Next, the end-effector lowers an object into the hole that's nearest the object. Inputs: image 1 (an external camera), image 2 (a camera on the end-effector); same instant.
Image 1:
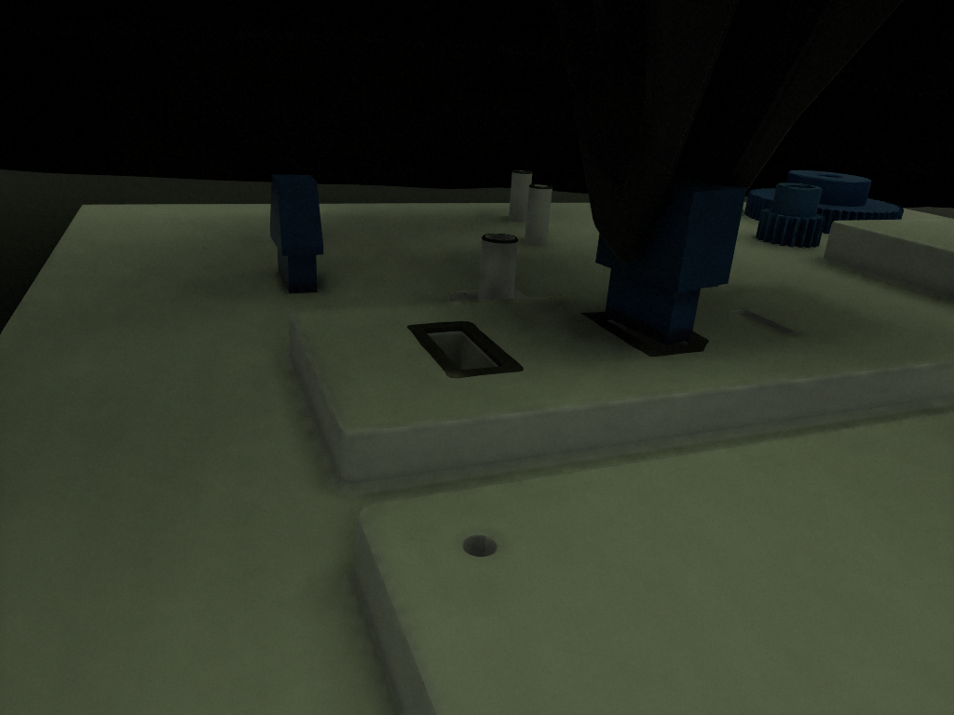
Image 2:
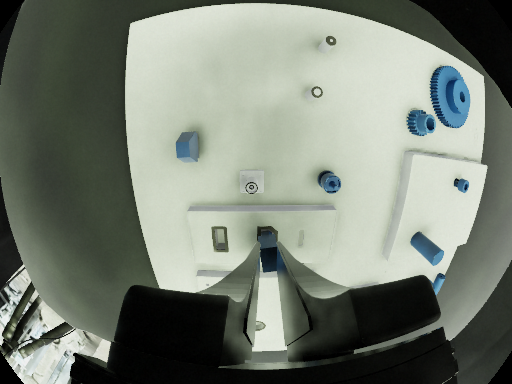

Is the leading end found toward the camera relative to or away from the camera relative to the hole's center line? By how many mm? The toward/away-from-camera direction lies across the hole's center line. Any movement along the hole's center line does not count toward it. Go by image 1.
Away, 0.4 mm
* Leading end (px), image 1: [650, 327]
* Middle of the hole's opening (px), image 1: [649, 330]
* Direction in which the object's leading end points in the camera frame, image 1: [-0.05, 0.93, 0.37]
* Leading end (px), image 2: [267, 239]
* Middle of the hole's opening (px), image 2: [267, 239]
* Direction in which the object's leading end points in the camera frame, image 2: [0.00, -0.32, 0.95]
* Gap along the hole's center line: 0.5 mm
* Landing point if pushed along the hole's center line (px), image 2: [267, 239]
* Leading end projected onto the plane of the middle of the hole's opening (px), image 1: [649, 329]

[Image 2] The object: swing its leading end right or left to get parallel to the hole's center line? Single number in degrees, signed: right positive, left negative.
-1

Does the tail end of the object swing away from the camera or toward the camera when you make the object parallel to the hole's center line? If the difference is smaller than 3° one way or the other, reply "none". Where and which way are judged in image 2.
none
